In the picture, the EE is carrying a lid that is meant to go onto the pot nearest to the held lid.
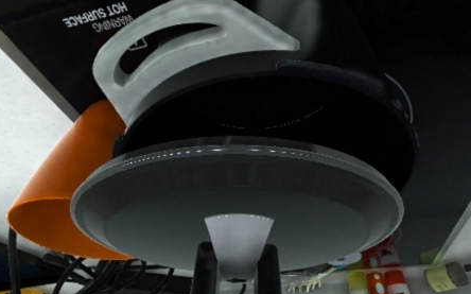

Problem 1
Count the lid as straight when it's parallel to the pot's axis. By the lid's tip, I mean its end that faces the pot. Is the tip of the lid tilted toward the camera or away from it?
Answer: toward
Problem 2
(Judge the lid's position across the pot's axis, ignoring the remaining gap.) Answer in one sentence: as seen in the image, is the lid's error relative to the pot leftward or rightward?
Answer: Its error is leftward.
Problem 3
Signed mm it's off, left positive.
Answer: 10.7 mm
